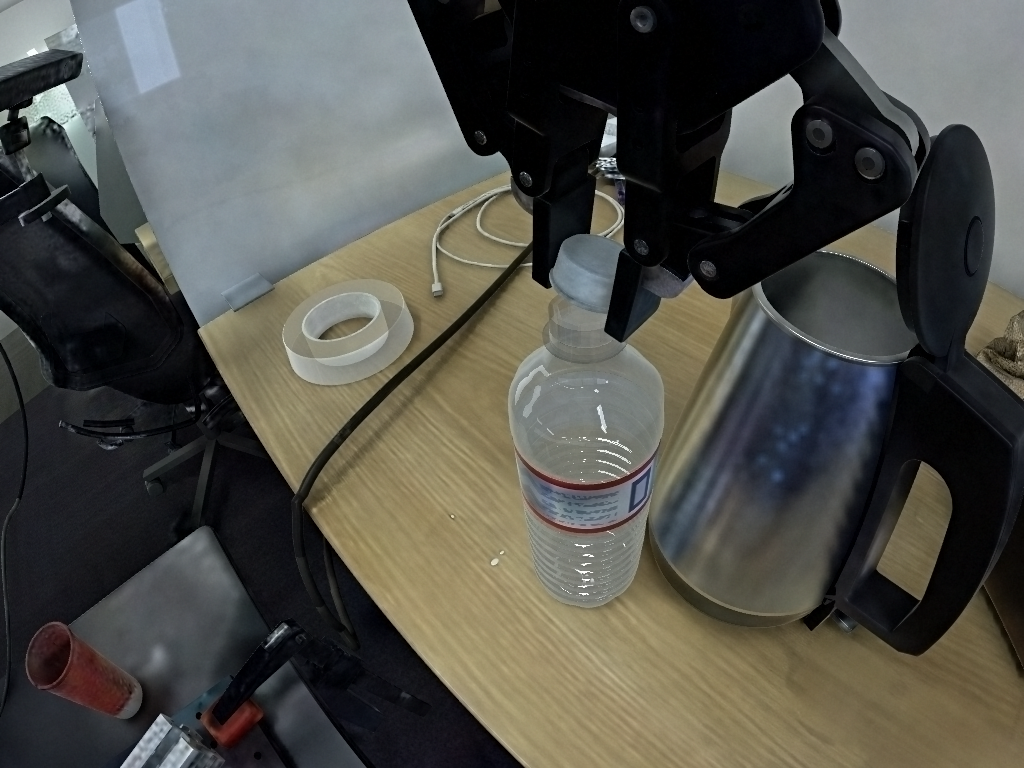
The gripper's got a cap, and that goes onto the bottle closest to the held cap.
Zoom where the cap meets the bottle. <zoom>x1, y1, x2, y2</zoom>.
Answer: <zoom>520, 230, 650, 360</zoom>
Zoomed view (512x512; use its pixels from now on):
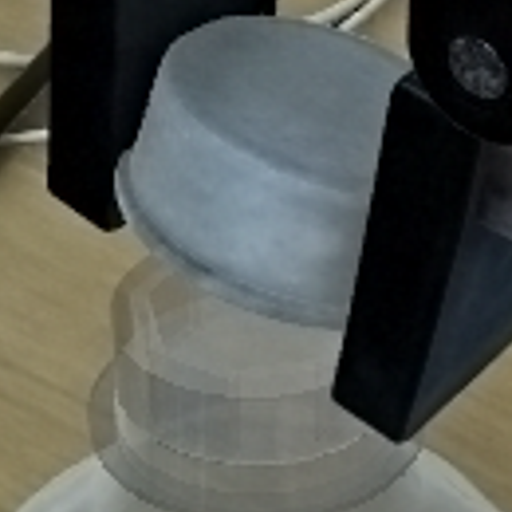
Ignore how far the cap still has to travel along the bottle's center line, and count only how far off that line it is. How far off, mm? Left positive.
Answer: -3 mm
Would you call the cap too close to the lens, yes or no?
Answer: Yes
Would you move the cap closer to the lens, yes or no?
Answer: No
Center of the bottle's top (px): (255, 304)
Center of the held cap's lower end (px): (285, 219)
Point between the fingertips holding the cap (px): (293, 258)
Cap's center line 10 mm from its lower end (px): (319, 119)
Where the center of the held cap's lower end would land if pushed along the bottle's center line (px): (287, 320)
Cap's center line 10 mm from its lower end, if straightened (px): (282, 114)
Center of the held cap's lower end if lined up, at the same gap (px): (252, 203)
